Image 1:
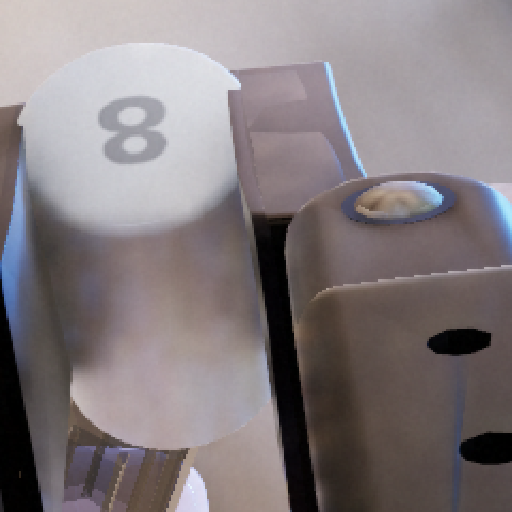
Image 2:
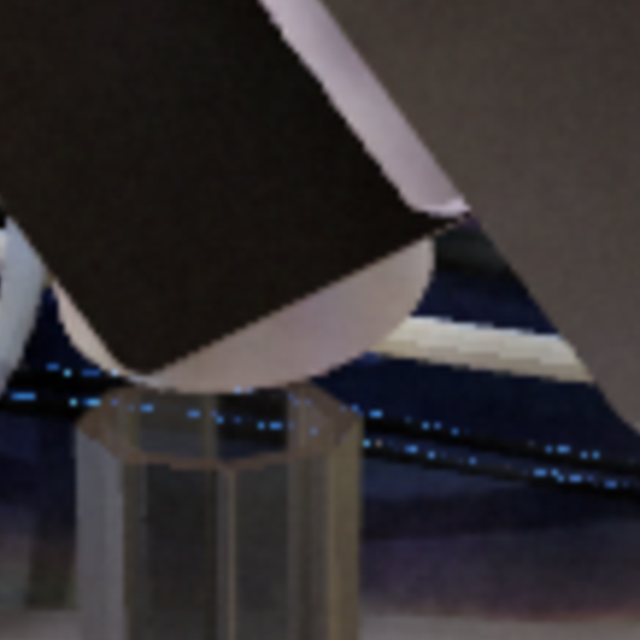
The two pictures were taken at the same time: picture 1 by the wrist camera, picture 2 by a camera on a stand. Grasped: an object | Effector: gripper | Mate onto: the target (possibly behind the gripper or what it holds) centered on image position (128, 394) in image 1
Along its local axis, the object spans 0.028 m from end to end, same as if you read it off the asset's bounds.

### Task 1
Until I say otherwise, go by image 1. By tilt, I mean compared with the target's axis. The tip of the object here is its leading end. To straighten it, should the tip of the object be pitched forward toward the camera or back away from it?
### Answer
The tip should be pitched forward toward the camera.
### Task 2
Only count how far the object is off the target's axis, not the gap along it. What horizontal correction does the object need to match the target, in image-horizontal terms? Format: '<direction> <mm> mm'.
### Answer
left 2 mm
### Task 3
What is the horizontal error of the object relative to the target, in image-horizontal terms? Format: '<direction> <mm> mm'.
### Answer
right 2 mm
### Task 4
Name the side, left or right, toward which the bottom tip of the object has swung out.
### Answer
right
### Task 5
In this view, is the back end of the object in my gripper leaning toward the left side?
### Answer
Yes
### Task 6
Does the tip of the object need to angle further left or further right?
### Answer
Further left
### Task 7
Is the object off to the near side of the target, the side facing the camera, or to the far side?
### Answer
far
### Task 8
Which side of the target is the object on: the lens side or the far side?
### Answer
the far side
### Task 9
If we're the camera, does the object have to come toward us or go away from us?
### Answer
toward us
